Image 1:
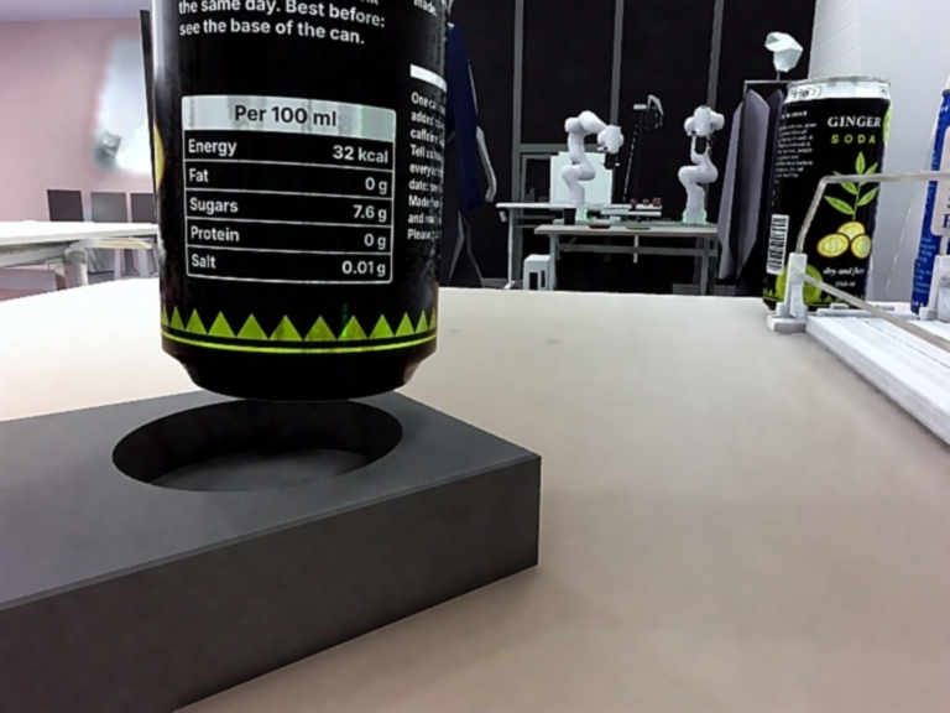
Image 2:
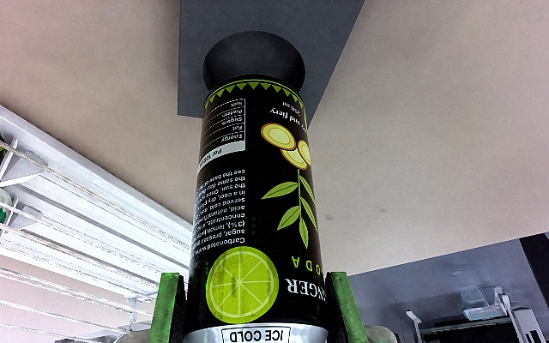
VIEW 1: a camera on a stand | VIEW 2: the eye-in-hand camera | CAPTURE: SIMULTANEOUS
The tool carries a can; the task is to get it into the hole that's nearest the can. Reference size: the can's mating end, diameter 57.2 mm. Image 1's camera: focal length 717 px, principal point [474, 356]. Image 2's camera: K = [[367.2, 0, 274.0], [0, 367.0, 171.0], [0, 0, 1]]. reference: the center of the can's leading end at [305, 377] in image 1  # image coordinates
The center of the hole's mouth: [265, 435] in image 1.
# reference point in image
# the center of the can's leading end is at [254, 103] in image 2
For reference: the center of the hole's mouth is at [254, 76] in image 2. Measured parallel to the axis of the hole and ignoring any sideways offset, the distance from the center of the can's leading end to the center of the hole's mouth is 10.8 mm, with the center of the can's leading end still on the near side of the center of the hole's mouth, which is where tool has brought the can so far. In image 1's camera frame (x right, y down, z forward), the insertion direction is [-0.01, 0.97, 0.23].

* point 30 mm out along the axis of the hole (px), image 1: [256, 295]
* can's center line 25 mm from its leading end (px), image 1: [305, 262]
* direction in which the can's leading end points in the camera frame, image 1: [-0.04, 0.98, 0.18]
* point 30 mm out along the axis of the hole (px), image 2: [254, 114]
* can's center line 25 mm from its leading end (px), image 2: [254, 137]
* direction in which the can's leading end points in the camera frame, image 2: [-0.04, -0.84, 0.54]
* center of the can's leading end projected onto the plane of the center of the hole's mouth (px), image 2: [254, 90]
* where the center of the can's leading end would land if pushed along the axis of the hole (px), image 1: [307, 424]

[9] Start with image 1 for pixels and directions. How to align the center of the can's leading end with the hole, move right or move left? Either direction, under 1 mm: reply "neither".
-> left

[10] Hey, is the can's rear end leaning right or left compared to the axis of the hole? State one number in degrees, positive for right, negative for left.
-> 3

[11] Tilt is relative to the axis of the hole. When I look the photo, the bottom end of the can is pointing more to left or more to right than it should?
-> left

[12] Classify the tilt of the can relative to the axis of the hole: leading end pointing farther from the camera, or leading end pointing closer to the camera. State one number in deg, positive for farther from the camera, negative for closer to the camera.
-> -2

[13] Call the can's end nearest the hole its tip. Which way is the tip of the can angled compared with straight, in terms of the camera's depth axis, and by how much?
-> Toward the camera, 2°

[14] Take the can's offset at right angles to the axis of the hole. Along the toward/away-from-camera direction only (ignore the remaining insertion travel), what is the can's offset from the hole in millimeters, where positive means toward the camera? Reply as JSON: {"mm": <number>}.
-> {"mm": -5}

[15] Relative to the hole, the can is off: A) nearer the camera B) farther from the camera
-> B
